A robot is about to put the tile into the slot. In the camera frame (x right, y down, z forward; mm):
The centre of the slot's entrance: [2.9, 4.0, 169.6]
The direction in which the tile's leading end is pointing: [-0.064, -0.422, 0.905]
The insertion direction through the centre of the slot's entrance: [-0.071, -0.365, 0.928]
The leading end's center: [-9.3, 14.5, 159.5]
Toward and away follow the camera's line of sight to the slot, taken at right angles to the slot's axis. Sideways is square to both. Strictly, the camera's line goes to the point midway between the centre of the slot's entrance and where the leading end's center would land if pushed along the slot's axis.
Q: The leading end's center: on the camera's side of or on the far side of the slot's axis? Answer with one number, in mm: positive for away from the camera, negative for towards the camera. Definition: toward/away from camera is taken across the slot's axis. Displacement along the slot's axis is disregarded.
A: 5
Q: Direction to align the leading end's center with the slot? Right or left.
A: right
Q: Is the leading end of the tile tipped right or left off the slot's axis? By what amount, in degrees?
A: 1 degree right
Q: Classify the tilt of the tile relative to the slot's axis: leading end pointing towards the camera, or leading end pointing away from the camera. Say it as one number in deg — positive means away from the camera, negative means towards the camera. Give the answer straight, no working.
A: -3
